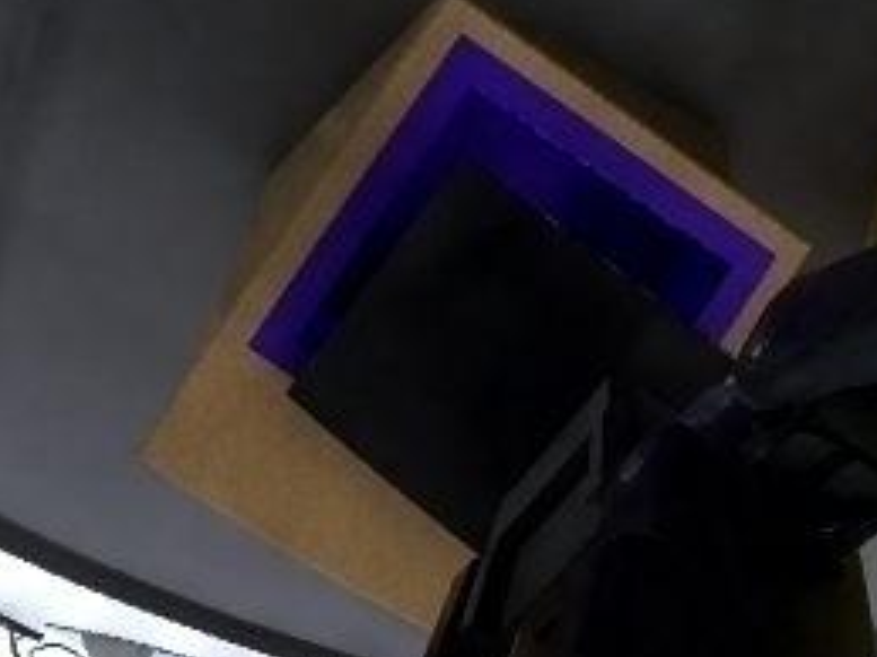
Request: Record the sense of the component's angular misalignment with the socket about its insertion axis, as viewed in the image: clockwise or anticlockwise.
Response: clockwise

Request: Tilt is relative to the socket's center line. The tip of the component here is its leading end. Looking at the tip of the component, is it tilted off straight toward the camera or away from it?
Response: Away

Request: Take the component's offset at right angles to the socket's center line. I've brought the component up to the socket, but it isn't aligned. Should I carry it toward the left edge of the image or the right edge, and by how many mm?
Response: The right edge, 7 mm

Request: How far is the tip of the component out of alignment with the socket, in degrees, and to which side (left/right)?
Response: 10.2 degrees, right

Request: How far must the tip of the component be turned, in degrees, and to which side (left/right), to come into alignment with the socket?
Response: 10.2 degrees, left

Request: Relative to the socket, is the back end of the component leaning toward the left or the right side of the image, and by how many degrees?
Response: Toward the left side, 10.2 degrees

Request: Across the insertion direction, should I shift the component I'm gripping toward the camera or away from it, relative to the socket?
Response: I should shift it toward the camera.

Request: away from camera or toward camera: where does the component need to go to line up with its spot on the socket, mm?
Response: toward camera, 9 mm
